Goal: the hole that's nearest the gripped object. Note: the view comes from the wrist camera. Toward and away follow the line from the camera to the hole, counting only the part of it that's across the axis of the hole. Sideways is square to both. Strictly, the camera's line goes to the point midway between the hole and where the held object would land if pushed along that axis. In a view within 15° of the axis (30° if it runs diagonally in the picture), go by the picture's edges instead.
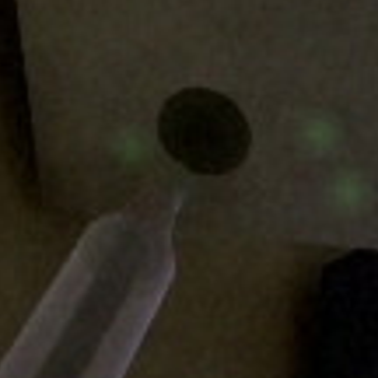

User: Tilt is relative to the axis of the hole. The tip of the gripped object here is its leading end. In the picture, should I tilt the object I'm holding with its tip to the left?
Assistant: No

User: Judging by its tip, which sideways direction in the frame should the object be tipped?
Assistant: Right

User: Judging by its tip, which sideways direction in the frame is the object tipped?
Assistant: Left
